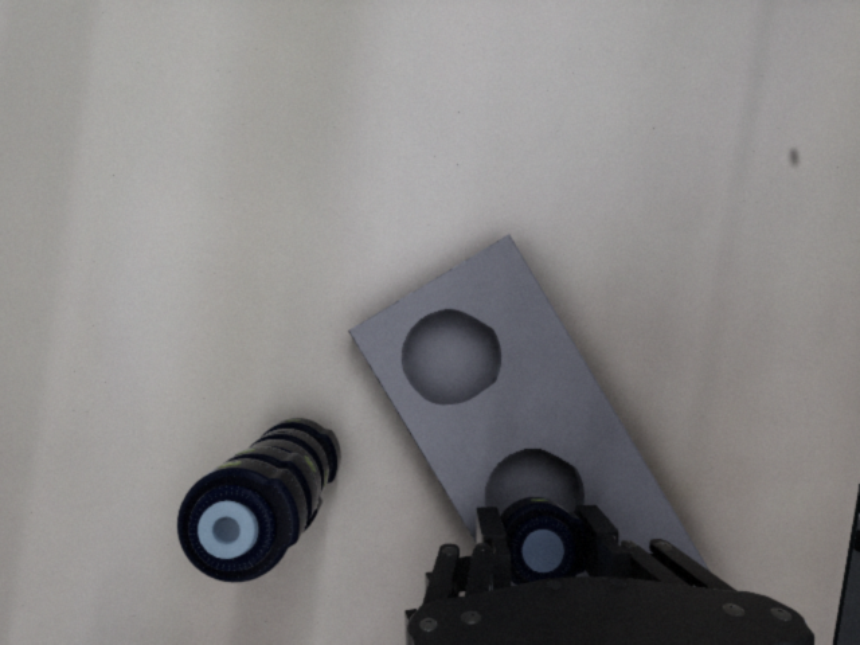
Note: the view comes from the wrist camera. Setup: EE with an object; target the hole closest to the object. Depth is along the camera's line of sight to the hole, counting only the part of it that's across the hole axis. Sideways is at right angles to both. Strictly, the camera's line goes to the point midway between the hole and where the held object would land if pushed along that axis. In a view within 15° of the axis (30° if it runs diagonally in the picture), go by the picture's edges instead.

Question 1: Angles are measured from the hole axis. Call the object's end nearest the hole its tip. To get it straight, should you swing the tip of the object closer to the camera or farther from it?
closer
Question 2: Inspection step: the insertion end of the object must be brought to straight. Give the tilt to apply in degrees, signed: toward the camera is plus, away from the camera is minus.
4°
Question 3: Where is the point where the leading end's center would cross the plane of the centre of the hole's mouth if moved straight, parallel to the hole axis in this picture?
x=533, y=531
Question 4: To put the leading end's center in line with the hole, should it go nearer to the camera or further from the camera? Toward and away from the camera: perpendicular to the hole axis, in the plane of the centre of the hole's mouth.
Nearer
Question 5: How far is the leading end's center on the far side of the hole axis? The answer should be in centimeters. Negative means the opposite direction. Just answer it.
1.11
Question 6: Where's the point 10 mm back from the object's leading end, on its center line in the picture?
x=544, y=548
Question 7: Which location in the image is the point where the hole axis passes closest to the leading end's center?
x=538, y=502
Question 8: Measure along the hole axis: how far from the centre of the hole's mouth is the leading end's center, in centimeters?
0.66 cm
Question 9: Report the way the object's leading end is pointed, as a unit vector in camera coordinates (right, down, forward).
[-0.02, 0.07, 1.00]
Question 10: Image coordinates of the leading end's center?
x=537, y=538
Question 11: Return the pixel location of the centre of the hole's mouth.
x=534, y=496
